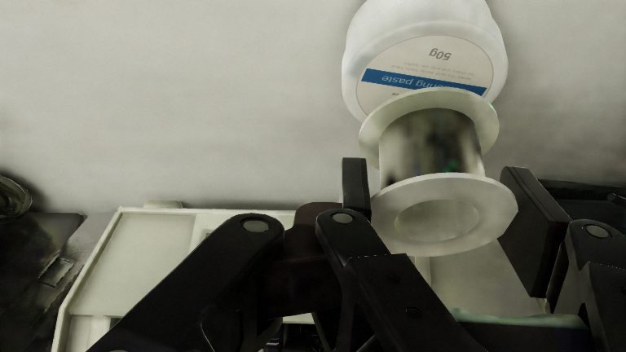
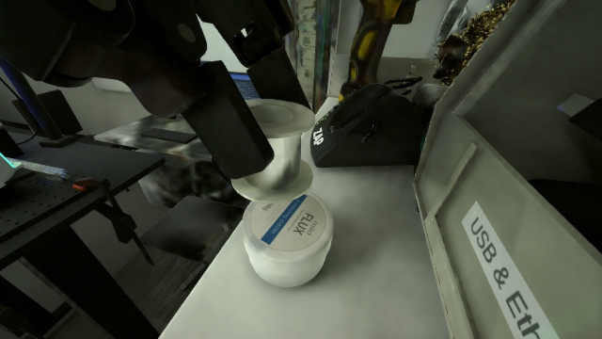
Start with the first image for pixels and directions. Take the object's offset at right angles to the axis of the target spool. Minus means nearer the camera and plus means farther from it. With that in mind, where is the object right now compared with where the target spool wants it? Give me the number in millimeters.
-7.8 mm
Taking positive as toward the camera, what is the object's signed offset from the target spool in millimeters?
+7.8 mm
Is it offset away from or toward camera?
Toward
